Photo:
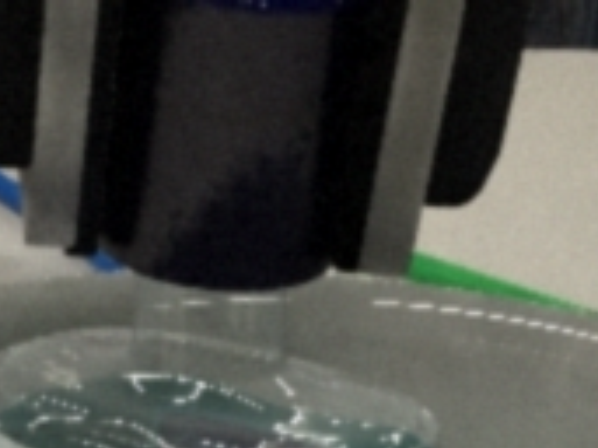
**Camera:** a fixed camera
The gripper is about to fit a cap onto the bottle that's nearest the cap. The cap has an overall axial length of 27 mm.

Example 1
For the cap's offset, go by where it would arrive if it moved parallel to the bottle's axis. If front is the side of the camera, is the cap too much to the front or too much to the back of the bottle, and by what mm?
Too much to the front, 1.8 mm.
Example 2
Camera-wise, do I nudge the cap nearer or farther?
farther
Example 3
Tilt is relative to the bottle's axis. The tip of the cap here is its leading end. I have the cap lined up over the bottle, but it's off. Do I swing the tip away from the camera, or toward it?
Toward the camera.
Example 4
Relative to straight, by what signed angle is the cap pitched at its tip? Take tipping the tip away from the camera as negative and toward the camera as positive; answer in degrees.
-5°
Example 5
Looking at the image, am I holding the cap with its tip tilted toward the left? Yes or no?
Yes
